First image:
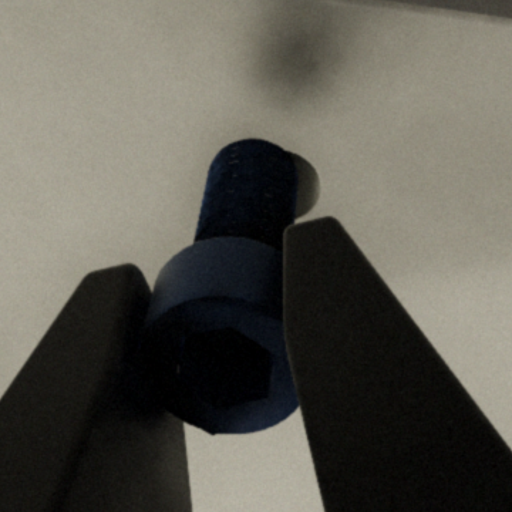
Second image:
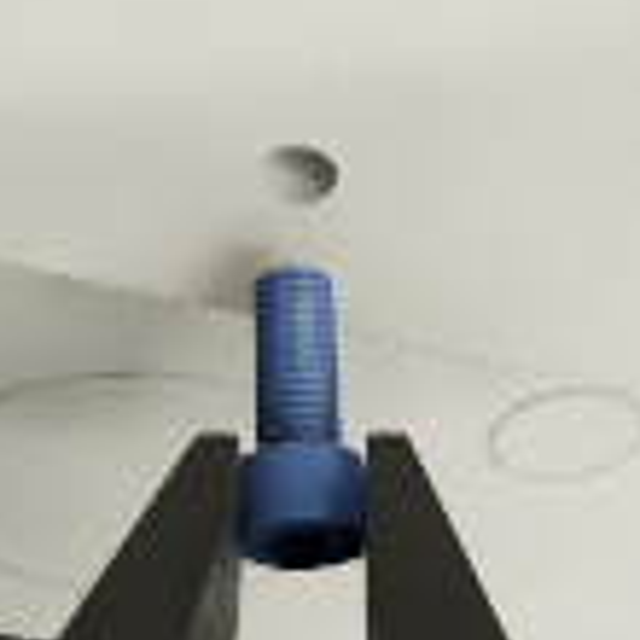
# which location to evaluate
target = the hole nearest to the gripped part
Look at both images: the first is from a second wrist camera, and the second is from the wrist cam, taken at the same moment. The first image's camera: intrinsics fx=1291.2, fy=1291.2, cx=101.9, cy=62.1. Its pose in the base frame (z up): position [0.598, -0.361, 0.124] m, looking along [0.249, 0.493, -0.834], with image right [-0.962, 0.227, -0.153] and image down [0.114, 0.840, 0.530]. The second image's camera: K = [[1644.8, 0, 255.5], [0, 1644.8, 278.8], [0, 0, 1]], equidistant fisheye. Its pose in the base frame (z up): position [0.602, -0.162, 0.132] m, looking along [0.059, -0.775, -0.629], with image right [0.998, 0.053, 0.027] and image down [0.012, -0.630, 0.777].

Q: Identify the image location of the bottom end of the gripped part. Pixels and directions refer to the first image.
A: (253, 174)
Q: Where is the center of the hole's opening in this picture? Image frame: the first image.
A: (274, 186)
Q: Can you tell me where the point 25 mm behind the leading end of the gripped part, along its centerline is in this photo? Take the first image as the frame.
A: (228, 340)
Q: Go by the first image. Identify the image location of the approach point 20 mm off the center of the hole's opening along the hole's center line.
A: (265, 326)
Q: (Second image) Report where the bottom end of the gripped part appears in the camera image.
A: (293, 286)
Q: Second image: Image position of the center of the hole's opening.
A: (291, 178)
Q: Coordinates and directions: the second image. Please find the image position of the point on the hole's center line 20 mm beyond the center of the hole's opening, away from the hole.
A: (300, 337)
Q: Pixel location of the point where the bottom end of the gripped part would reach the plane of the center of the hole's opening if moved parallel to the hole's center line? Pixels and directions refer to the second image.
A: (290, 227)
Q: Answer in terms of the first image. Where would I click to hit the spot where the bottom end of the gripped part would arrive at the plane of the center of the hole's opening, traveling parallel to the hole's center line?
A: (258, 125)
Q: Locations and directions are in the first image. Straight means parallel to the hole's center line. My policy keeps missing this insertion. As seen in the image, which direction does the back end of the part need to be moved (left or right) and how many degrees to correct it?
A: Right, 1.6 degrees
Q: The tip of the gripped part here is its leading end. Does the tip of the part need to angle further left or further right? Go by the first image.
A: Further left
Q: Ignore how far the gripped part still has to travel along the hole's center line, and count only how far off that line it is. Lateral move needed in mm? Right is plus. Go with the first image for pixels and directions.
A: 2 mm
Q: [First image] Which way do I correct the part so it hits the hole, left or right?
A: right
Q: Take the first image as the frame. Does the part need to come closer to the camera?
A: No.
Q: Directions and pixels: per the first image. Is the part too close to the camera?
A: Yes.
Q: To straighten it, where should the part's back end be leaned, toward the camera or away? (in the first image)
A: It should be leaned away from the camera.
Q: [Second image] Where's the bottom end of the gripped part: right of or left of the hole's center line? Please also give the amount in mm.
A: 0 mm
